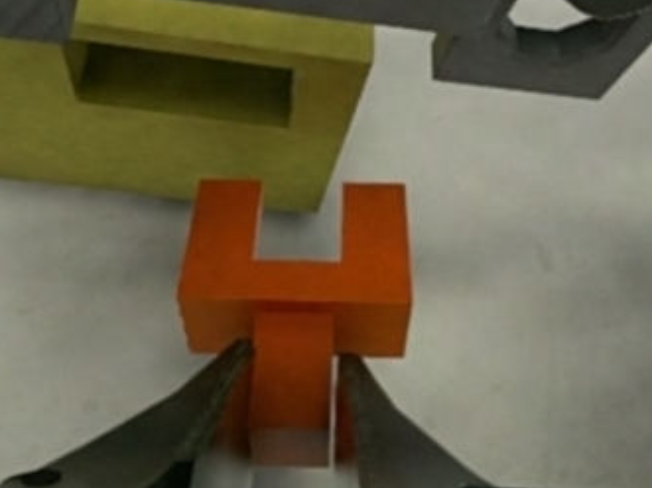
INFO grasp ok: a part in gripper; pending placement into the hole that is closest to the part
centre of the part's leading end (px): (303, 211)
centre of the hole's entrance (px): (184, 86)
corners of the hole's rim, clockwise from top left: (58, 36), (302, 70), (289, 129), (76, 102)
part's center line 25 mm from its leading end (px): (297, 292)
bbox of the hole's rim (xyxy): [58, 36, 302, 129]
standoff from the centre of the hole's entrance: 20.4 mm
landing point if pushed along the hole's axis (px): (307, 139)
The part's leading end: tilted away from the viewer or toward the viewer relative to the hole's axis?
away
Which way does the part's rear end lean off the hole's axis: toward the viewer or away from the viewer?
toward
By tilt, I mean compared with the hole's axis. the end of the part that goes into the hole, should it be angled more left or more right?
left
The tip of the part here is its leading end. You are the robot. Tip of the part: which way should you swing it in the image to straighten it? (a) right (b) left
b
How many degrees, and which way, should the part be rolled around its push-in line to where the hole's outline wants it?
9.8° clockwise.
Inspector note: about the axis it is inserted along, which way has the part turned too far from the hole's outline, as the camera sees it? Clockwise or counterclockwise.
counterclockwise
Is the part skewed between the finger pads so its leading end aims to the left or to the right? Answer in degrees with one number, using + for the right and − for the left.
0.1
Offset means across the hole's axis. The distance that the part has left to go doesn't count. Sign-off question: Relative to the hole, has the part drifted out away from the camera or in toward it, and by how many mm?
Out away from the camera, 16.3 mm
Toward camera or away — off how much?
16.3 mm away from the camera.
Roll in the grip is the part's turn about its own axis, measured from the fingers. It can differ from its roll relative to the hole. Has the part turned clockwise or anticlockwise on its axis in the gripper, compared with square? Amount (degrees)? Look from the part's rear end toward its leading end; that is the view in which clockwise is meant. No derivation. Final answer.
0.6° anticlockwise
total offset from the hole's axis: 34.8 mm
